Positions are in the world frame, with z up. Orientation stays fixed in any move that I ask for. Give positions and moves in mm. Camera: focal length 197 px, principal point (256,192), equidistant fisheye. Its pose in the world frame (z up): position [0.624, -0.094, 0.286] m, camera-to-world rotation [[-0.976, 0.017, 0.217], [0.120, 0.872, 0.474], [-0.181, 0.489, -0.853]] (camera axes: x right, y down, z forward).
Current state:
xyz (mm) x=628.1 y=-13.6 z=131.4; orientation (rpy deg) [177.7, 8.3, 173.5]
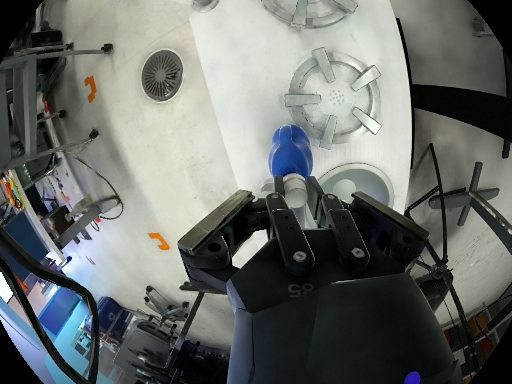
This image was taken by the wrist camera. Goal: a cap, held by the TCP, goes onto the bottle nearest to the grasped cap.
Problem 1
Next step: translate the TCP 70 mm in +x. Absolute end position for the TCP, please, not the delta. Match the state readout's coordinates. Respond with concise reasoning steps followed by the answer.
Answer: Now at x=628.1 y=-13.6 z=131.4
Move by x=70.0 y=0.0 z=0.0
x: 628.1 + 70.0 = 698.1
y: -13.6 + 0.0 = -13.6
z: 131.4 + 0.0 = 131.4
=> x=698.1 y=-13.6 z=131.4
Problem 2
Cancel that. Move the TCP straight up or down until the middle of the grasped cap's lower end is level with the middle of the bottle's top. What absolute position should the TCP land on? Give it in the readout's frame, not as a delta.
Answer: x=628.1 y=-13.6 z=117.5
